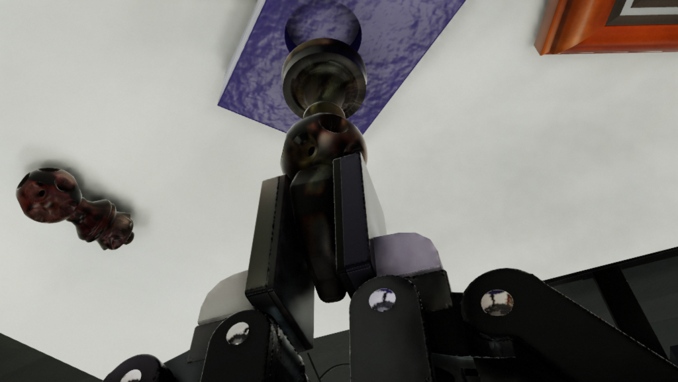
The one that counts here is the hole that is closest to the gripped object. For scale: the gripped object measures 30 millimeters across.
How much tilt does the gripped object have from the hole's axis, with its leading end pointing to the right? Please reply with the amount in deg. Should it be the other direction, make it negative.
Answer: 0
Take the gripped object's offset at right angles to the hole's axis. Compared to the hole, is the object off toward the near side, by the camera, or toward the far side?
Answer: Toward the near side, 2.0 mm.
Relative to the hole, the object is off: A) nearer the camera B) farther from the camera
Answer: A
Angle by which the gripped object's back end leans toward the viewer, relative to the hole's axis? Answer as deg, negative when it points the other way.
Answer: 2
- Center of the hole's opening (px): (323,37)
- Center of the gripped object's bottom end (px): (324,76)
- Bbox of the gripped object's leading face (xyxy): [282, 36, 366, 111]
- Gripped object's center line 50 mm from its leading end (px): (324,170)
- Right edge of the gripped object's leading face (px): (366,75)
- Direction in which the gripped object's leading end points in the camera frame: [-0.03, -0.70, 0.71]
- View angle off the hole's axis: 28°
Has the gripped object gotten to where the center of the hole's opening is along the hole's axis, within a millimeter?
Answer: No
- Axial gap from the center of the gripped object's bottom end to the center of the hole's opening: 31.2 mm
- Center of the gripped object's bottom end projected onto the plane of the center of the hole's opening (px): (323,32)
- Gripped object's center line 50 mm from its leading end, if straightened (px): (326,174)
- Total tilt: 2°
